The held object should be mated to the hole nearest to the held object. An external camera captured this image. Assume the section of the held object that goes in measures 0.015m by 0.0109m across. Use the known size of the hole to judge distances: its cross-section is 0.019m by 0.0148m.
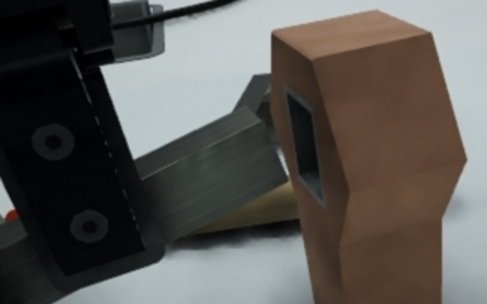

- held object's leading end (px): (269, 142)
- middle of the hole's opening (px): (304, 146)
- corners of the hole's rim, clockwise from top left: (286, 91), (311, 113), (323, 202), (299, 174)
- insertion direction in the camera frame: [0.91, -0.29, 0.30]
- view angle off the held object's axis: 83°
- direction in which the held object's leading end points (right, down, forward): [0.86, -0.47, 0.17]
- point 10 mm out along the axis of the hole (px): (257, 158)
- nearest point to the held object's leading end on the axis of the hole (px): (280, 152)
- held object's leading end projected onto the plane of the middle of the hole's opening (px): (291, 137)

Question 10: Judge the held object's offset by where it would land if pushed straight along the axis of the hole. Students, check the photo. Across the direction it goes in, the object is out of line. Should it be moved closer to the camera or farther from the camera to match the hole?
Closer

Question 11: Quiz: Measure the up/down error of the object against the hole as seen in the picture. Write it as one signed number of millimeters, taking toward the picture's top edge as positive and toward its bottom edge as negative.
+3 mm

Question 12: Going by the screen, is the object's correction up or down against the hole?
The correction is down on the screen.

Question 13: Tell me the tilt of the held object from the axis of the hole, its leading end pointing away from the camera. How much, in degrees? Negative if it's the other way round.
-5

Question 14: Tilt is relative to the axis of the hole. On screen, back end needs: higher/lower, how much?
Higher, 12°

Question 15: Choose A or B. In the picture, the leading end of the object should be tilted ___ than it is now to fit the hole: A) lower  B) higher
A
